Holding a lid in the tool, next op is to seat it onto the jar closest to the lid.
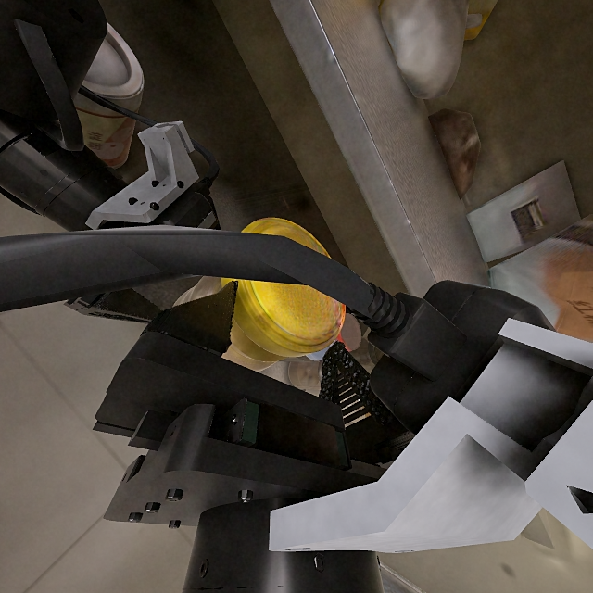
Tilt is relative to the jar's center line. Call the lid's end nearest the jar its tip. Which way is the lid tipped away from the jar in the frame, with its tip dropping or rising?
dropping
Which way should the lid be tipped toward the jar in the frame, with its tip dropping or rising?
rising
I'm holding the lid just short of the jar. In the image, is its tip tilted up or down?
Down
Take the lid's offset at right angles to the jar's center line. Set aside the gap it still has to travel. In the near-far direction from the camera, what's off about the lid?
It's too near the camera.
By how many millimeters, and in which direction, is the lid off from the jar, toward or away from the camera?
5 mm toward the camera
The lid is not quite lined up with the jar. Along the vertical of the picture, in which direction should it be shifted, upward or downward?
Downward
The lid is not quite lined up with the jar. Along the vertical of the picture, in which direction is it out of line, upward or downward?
Upward
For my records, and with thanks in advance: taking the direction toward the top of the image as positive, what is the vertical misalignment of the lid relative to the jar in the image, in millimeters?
+10 mm
